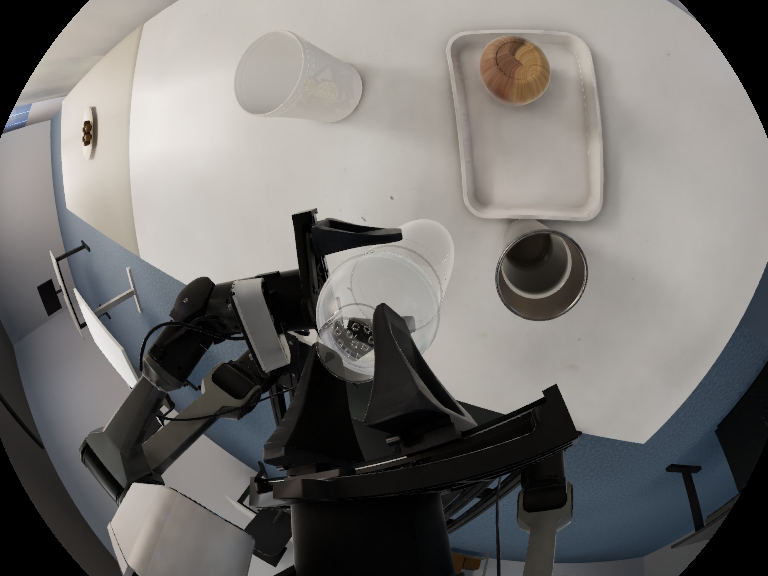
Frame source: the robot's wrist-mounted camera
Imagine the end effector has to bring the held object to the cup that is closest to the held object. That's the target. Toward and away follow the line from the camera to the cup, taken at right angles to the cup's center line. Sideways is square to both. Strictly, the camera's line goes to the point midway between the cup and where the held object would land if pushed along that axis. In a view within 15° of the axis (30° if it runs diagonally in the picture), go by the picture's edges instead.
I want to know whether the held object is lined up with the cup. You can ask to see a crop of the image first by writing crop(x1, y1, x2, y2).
crop(280, 190, 500, 410)
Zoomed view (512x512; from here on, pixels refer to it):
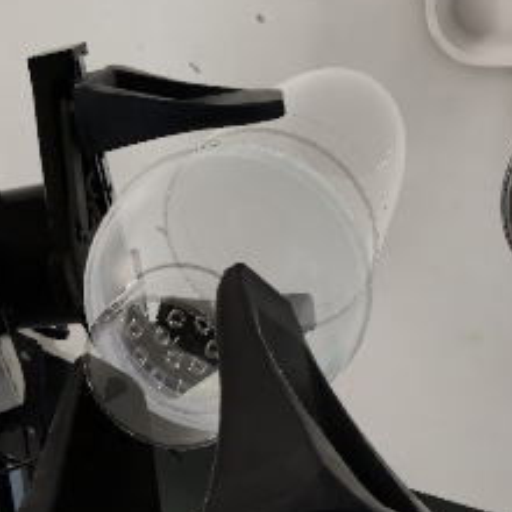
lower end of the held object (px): (242, 266)
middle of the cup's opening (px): (266, 236)
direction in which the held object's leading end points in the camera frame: [0.24, -0.27, 0.93]
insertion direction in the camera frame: [0.33, -0.42, 0.85]
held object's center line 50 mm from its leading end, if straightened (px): (181, 354)
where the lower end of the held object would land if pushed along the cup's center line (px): (275, 219)
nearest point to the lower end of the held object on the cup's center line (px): (232, 284)
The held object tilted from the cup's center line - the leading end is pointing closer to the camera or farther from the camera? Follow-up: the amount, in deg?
farther, 11 degrees
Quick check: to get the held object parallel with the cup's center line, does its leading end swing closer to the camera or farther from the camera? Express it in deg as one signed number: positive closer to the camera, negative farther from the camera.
11
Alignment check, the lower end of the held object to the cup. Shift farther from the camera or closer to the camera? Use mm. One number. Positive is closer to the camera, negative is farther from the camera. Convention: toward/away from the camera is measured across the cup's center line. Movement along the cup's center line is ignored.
-8
